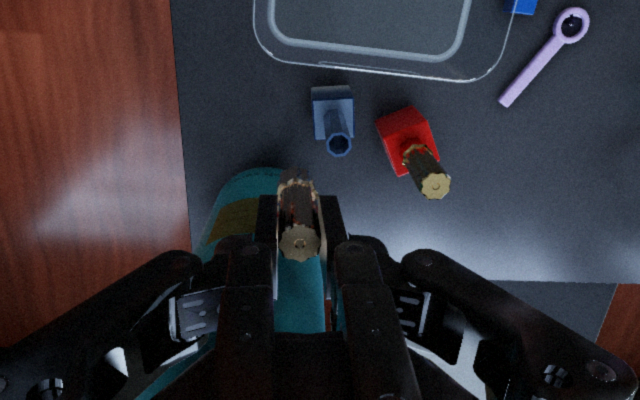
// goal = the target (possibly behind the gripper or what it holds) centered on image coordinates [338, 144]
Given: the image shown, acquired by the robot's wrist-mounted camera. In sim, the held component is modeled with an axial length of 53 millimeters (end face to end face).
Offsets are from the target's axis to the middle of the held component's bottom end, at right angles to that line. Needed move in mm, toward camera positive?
7.5 mm

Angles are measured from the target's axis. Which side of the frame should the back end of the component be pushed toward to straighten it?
Left

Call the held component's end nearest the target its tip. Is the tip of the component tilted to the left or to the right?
The tip is tilted to the left.

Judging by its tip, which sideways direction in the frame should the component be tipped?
Right

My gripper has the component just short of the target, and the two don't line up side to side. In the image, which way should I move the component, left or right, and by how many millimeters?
Right, 21.7 mm
